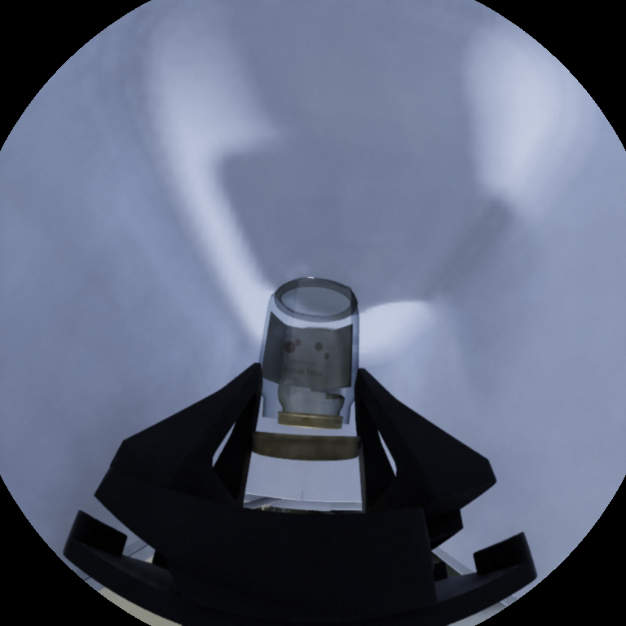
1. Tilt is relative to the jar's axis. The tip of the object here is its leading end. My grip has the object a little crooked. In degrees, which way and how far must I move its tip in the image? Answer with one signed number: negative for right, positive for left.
-2.0°
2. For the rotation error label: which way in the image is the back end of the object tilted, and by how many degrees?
Right, 2.0°
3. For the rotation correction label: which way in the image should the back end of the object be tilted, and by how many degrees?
Left, 2.0°
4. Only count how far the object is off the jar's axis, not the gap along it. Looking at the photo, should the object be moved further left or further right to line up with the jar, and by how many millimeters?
Further left, 0.7 mm
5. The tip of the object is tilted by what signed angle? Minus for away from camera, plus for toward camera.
-3.8°
